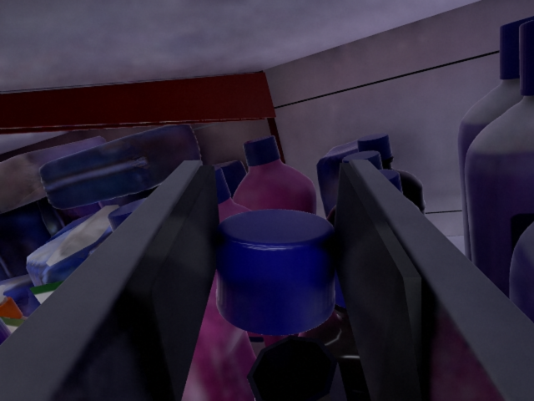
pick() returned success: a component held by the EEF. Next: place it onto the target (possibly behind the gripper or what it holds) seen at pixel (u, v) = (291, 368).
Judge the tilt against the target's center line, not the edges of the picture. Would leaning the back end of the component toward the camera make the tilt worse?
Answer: No
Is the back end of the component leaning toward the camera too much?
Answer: No
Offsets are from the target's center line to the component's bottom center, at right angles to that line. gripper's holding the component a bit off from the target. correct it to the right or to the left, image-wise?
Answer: to the left
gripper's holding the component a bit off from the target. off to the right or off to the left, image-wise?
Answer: to the right
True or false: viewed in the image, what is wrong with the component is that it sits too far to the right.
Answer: True
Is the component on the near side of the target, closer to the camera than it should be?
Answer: No
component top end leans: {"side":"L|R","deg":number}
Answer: {"side":"R","deg":15}
